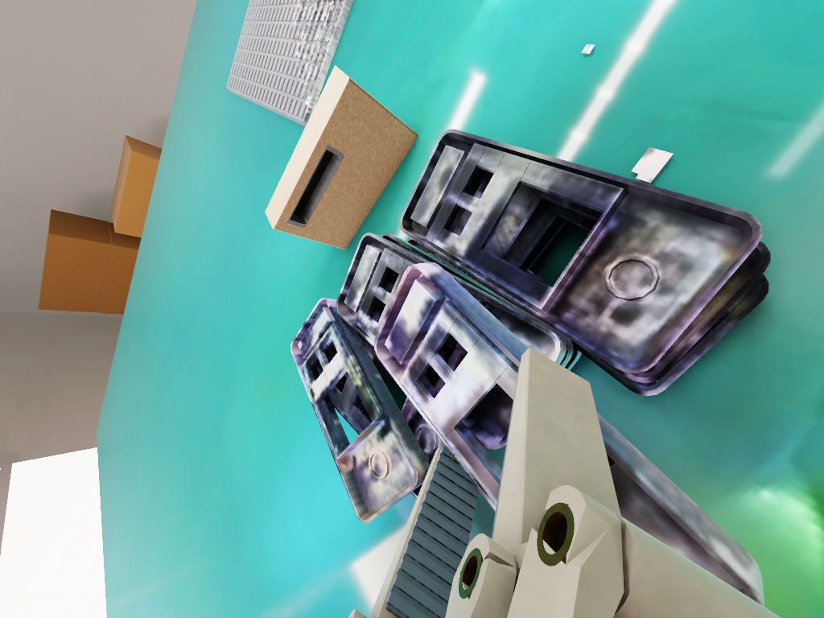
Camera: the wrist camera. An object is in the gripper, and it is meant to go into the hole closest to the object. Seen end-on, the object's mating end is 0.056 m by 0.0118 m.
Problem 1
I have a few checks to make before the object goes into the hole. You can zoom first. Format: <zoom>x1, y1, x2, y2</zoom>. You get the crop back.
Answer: <zoom>210, 80, 690, 560</zoom>
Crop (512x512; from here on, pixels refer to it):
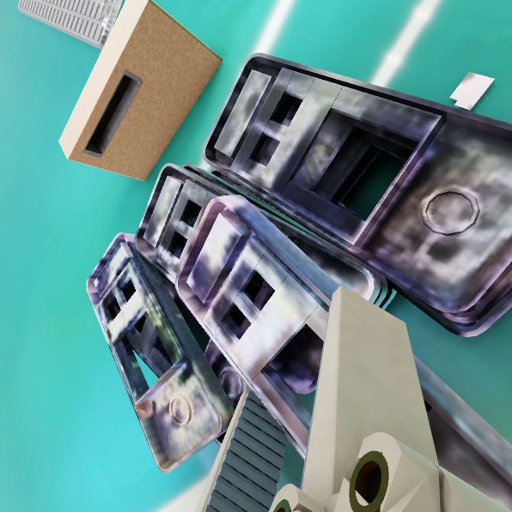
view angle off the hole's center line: 35°
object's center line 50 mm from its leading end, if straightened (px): (268, 339)

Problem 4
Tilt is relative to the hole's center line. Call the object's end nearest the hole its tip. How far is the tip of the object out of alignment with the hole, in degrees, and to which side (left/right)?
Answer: 7 degrees, left

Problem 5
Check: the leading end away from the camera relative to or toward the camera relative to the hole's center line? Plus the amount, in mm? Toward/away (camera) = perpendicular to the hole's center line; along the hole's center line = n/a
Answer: toward, 19 mm
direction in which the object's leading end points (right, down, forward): [-0.61, -0.66, 0.44]
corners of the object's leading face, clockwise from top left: (211, 195), (232, 192), (192, 275), (173, 282)
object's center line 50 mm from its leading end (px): (281, 330)
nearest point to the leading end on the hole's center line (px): (207, 260)
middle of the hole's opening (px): (112, 117)
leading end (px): (200, 240)

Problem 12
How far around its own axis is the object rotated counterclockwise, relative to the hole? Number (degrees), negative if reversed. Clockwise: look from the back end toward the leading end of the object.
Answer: +16

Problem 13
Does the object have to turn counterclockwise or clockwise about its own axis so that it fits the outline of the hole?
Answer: clockwise

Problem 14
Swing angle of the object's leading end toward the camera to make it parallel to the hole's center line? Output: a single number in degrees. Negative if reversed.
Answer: -3

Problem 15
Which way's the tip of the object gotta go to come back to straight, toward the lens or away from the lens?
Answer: Away
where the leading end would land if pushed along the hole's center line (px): (99, 92)
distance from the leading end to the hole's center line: 19 mm
